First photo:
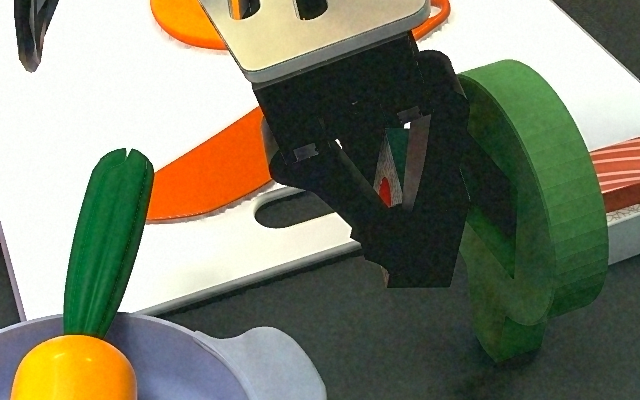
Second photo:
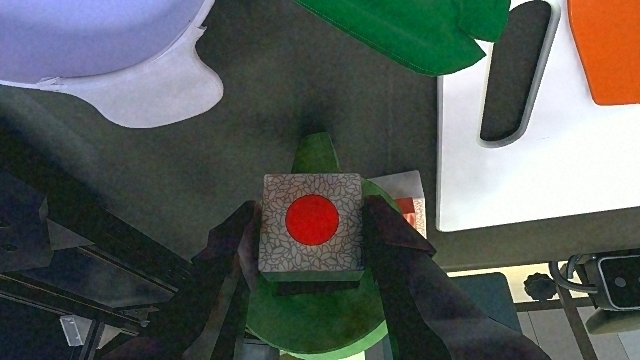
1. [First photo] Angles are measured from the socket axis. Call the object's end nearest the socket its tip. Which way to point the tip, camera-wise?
Away from the camera.
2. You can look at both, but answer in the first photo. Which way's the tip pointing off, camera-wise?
Toward the camera.
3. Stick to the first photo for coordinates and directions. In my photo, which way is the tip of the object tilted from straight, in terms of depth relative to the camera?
Toward the camera
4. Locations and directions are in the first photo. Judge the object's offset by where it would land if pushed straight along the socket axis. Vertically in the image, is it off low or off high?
High
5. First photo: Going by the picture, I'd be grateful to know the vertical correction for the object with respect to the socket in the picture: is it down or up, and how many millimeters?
Down, 1.8 mm
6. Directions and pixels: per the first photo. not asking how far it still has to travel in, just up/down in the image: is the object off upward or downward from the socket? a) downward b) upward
b
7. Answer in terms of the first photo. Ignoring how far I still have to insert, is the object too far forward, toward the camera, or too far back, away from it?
It's too far back.
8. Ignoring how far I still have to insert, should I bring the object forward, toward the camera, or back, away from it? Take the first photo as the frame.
I should bring it forward.
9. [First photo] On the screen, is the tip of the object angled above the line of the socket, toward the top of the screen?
No
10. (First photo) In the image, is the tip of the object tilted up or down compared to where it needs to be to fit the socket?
down
